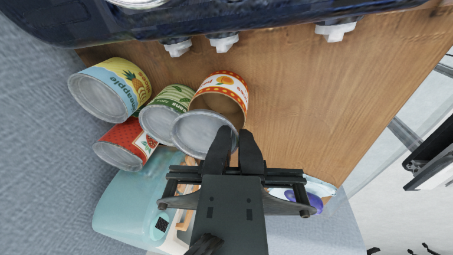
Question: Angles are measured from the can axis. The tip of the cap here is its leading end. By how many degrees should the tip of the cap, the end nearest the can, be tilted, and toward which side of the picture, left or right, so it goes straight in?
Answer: 5.0° to the right

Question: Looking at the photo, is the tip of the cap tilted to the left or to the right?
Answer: To the left.

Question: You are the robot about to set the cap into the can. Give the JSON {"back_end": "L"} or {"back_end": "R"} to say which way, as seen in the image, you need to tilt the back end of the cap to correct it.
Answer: {"back_end": "L"}

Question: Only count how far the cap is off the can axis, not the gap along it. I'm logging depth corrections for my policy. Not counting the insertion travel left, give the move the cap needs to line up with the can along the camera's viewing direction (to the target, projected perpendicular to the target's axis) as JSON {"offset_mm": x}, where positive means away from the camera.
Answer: {"offset_mm": -2.9}

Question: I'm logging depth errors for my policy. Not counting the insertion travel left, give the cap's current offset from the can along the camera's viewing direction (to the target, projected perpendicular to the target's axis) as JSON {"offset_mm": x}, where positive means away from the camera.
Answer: {"offset_mm": 2.9}

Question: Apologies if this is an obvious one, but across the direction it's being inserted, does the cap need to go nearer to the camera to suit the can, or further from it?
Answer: nearer

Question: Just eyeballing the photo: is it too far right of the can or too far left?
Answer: It's too far left.

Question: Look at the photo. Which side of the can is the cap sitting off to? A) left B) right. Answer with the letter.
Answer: A
